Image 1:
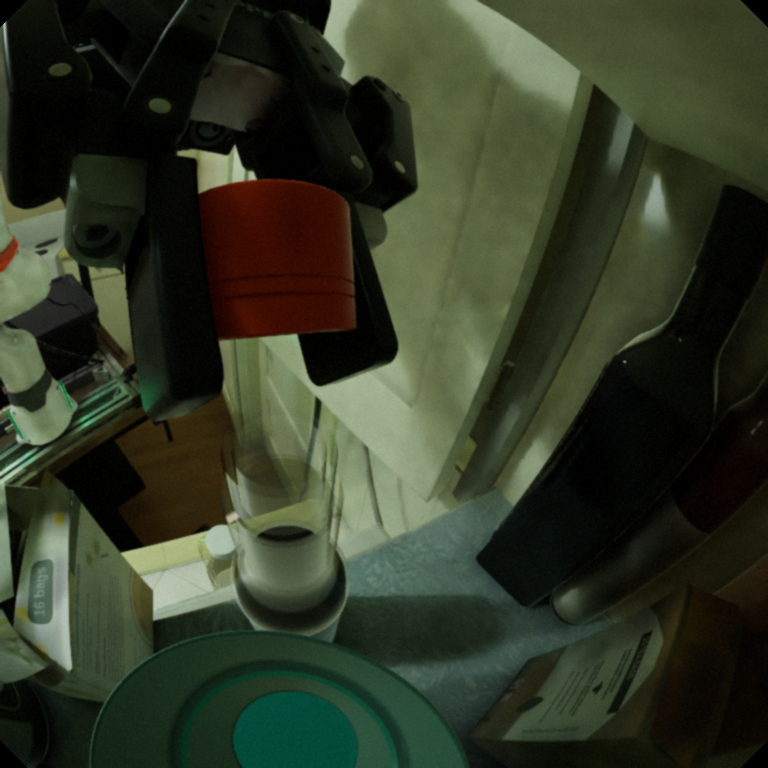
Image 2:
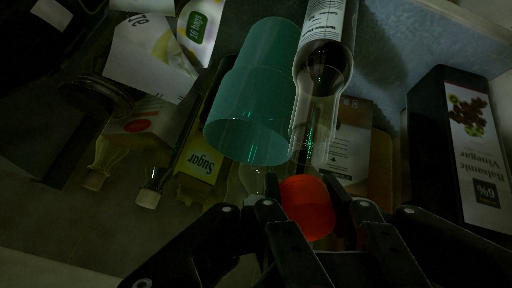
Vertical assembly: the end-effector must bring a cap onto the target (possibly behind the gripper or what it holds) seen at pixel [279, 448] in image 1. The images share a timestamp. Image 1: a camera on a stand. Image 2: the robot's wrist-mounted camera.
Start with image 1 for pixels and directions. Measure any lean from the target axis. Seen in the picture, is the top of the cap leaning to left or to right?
left
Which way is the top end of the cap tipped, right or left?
It's tipped left.
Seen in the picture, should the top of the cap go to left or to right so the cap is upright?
right
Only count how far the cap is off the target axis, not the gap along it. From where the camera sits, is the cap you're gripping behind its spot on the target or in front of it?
Behind
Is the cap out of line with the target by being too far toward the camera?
No
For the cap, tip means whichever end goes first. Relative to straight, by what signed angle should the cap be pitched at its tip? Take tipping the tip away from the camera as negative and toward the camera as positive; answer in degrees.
-32°
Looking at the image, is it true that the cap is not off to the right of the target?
Yes
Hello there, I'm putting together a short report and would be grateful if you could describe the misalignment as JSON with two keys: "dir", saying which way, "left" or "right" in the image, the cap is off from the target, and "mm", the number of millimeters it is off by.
{"dir": "left", "mm": 1.8}
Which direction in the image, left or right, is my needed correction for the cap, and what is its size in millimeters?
Right, 1.8 mm
